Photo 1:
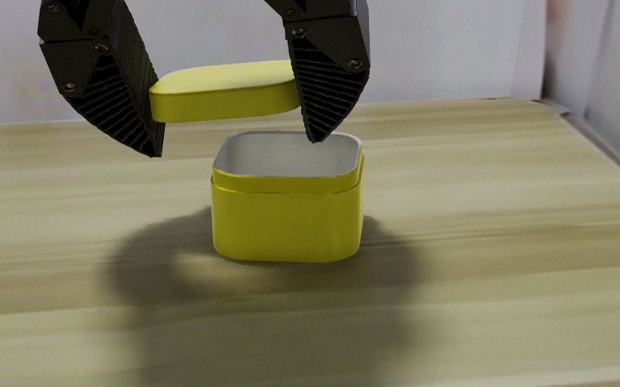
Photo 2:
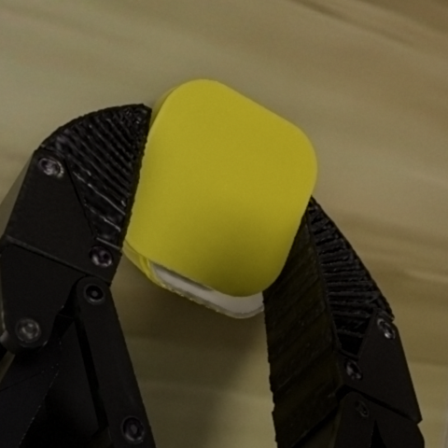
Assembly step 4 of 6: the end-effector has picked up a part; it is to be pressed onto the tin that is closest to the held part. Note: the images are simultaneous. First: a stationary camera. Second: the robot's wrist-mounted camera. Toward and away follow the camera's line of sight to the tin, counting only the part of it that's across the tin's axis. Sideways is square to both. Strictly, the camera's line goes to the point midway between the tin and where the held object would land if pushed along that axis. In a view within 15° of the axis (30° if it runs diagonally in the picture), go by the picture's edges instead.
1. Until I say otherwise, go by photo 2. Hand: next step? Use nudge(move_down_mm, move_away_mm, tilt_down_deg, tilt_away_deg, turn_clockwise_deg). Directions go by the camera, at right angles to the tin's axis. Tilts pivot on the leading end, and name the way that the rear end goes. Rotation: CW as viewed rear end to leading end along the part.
nudge(9.9, 21.5, 6, 5, 0)
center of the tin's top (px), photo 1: (288, 152)
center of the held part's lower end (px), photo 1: (232, 104)
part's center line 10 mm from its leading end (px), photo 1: (229, 78)
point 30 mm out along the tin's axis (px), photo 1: (287, 75)
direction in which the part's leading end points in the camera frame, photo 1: [0.10, 0.96, 0.26]
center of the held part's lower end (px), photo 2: (211, 185)
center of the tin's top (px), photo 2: (234, 229)
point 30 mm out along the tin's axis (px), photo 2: (277, 249)
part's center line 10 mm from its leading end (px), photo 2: (223, 186)
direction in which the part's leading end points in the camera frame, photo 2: [-0.39, 0.17, 0.90]
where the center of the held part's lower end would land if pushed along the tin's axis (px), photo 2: (192, 179)
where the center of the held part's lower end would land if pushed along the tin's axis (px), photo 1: (233, 143)
